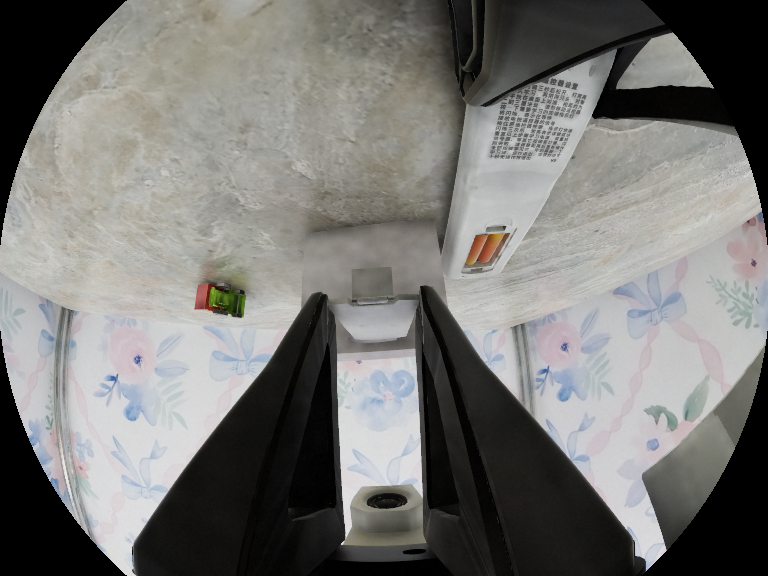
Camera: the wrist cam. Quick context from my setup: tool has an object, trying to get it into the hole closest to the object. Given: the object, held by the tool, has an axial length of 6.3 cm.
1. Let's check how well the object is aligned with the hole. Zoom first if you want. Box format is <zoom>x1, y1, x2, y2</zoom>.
<zoom>300, 240, 460, 400</zoom>
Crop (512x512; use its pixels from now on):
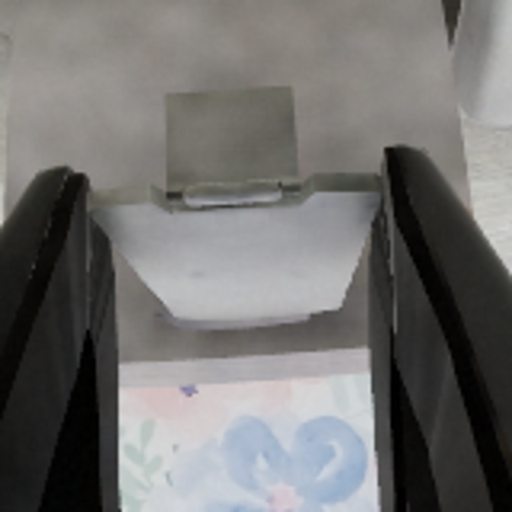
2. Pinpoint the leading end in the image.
(257, 309)
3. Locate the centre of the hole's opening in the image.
(229, 316)
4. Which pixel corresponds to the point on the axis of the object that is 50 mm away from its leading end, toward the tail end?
(239, 223)
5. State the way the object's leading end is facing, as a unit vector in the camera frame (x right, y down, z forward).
[0.02, 0.34, 0.94]
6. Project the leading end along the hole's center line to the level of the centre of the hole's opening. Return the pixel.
(267, 321)
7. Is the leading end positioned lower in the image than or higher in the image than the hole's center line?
lower
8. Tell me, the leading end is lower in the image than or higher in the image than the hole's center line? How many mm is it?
lower, 0.9 mm
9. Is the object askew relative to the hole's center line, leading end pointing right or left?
left
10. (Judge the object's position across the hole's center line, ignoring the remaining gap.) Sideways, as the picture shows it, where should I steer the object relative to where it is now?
Further left
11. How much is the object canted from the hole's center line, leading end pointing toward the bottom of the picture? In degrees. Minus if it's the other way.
1
